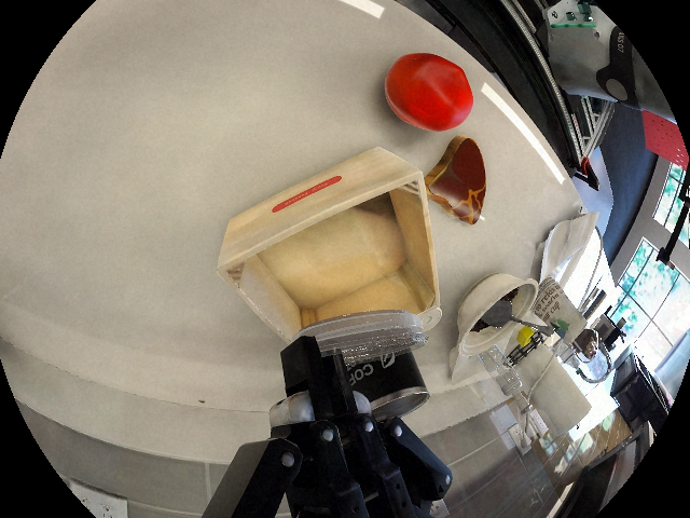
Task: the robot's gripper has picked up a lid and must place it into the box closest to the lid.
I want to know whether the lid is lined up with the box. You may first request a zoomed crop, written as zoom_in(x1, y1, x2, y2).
zoom_in(20, 50, 420, 450)
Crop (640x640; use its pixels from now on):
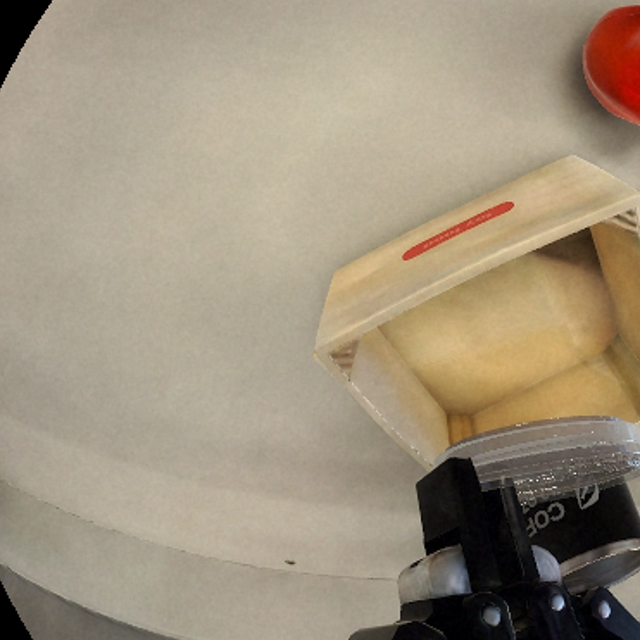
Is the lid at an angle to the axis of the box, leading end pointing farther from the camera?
no
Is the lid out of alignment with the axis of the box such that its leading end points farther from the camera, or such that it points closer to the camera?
closer
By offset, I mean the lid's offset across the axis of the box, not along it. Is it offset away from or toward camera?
Toward
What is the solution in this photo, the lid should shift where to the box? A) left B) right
B
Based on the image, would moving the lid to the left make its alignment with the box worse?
Yes
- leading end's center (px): [536, 446]
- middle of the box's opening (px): [532, 389]
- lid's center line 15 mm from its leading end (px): [542, 485]
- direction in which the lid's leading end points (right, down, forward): [-0.15, -0.86, 0.48]
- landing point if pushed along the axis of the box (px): [513, 385]
